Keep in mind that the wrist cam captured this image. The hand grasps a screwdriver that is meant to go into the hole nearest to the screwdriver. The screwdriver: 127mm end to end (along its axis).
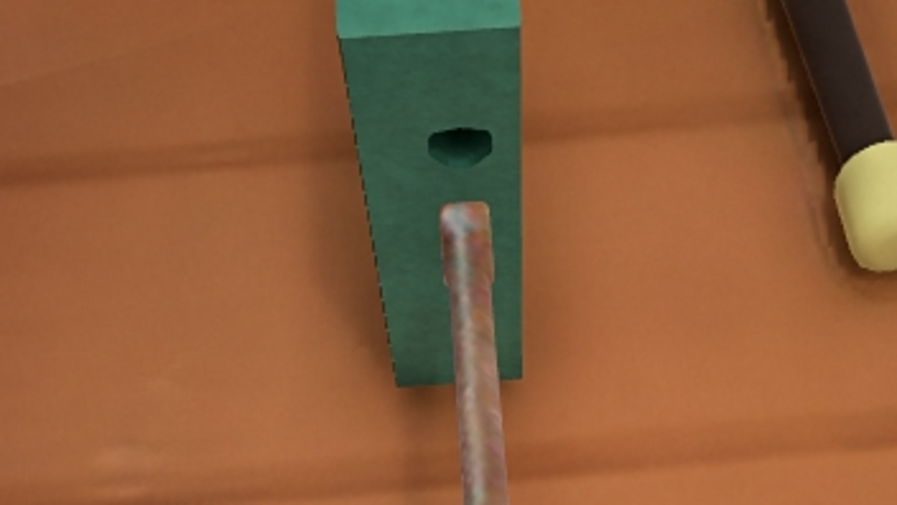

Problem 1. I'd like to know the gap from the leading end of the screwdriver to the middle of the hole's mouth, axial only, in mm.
10
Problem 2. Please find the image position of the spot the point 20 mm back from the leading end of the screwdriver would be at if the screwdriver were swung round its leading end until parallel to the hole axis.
[476, 371]
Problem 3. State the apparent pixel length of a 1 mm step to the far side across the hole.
6.9
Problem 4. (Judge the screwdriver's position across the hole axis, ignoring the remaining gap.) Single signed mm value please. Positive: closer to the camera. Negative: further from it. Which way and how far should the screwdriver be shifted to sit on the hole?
-2
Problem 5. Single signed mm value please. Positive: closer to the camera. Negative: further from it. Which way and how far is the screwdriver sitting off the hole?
2
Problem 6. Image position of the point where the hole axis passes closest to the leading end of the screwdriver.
[465, 221]
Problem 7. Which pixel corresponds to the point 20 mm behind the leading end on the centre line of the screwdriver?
[475, 358]
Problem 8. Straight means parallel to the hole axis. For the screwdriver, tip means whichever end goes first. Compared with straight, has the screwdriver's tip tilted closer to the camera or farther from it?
Farther from the camera.
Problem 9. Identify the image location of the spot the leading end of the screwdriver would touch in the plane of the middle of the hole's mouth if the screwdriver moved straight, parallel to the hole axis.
[458, 136]
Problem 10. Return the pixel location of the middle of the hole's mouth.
[460, 148]
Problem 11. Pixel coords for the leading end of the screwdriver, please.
[464, 209]
